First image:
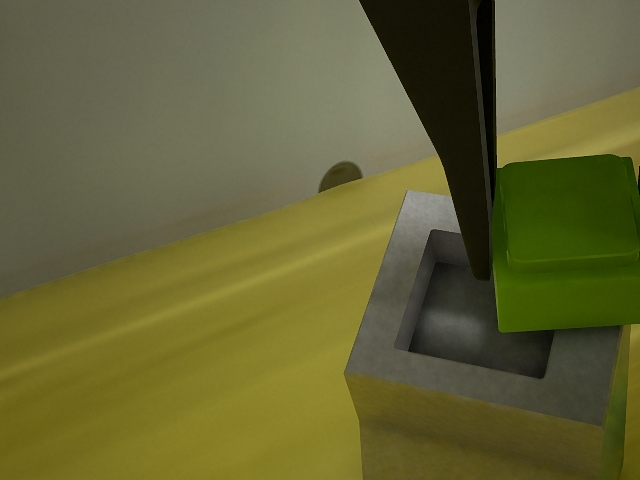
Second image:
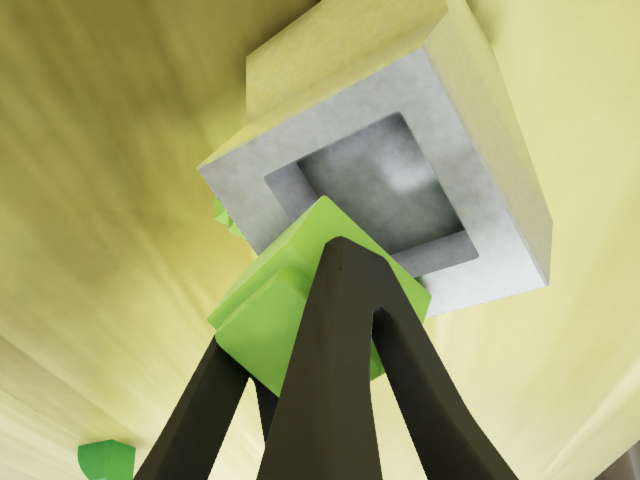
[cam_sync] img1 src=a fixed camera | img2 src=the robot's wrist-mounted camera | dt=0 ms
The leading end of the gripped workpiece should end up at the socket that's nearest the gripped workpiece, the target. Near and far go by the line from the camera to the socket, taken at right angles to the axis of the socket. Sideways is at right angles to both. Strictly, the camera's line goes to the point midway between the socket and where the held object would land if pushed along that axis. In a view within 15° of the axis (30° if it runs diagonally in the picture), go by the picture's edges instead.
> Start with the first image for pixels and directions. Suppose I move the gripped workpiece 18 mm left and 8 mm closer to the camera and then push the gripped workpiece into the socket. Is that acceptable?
No. Roll the gripped workpiece 17° clockwise, as seen from its back end. Then make that move, and push it straight in.
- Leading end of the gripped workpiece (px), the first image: (563, 268)
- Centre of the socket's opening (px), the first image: (484, 299)
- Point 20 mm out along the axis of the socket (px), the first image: (480, 250)
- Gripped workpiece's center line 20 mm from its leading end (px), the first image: (566, 216)
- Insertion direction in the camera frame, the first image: [0.17, 0.57, 0.80]
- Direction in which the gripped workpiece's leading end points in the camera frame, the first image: [0.17, 0.57, 0.80]
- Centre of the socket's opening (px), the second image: (367, 215)
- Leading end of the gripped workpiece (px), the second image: (333, 282)
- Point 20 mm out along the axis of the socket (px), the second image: (336, 270)
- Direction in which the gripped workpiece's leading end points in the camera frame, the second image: [0.34, -0.52, 0.78]
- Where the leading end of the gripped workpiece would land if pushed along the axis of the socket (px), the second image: (334, 280)
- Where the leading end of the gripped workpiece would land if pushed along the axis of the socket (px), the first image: (563, 270)
